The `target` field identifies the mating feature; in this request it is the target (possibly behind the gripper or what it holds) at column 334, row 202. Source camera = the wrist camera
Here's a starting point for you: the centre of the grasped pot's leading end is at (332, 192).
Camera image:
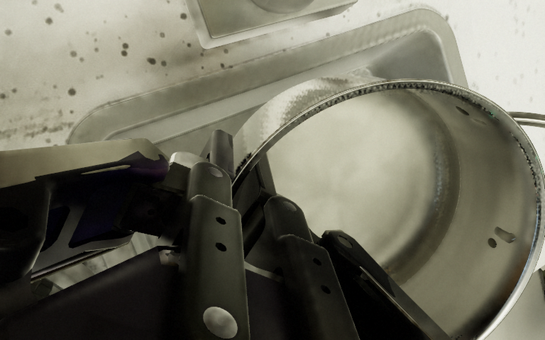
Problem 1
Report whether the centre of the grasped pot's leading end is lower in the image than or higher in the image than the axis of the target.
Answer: Higher
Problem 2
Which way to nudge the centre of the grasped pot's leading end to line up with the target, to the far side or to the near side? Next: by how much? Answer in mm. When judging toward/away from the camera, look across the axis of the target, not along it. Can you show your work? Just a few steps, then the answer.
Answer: Leading end at (332, 192), target at (334, 202)
Gap along the axis ≈ 36.7 mm
Pushed straight in, it lands at (299, 188)
Its miss has a component of 37.2 px to the near side
Scale that way ≈ 1.51 px/mm
Offset = 37.2 / 1.51 = 24.6 mm
So: Far side, 24.6 mm
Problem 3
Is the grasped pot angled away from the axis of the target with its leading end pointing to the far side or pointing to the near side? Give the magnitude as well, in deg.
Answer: Far side, 8 degrees
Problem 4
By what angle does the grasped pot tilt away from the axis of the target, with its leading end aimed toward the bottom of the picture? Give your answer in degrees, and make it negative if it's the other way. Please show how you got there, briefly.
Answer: Leading end at (332, 192)
50 mm back along its center line: (372, 243)
If it were straight, that would be at (398, 202)
The difference has a component of 45.2 px toward the bottom of the picture
At about 2.59 px/mm, that's 45.2 / 2.59 = 17.5 mm
Its back end leans asin(17.5 / 50) = 20° that way, so its leading end points toward the top of the picture
So: -20
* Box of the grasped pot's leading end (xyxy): [227, 87, 429, 282]
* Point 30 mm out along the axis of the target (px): (363, 207)
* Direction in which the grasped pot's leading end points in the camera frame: [-0.19, -0.34, 0.92]
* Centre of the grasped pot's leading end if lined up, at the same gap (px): (371, 209)
